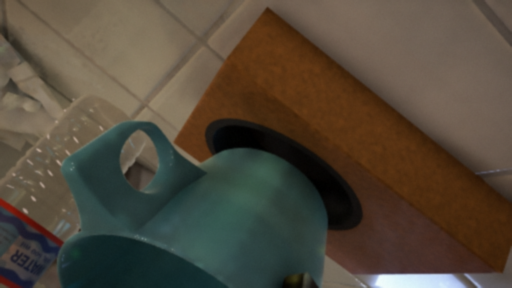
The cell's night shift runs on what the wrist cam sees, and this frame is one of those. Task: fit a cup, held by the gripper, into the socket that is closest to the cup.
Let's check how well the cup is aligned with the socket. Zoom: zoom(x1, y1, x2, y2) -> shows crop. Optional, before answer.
zoom(170, 48, 410, 288)
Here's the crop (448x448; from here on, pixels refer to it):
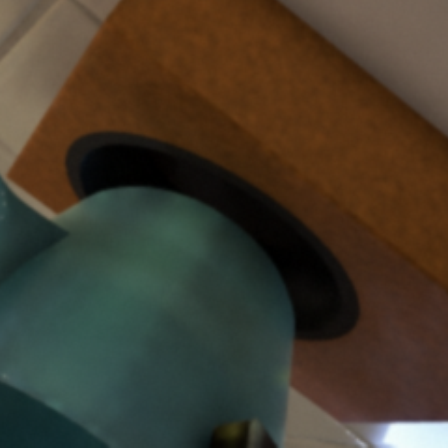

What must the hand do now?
Swing the cup's tail end 23° to the far side, pivoting on its leading end. Shift the cup 0.6 mm right. Then push it straight in.

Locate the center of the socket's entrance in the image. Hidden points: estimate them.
[204, 244]

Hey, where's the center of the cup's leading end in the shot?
[172, 289]

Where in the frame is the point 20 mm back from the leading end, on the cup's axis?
[136, 346]

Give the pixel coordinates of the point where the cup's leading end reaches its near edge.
[223, 209]

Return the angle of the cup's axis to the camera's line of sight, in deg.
48

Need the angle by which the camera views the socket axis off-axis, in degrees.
68

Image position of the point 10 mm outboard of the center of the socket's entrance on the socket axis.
[183, 277]

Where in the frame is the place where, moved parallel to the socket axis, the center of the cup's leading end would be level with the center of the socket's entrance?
[201, 243]
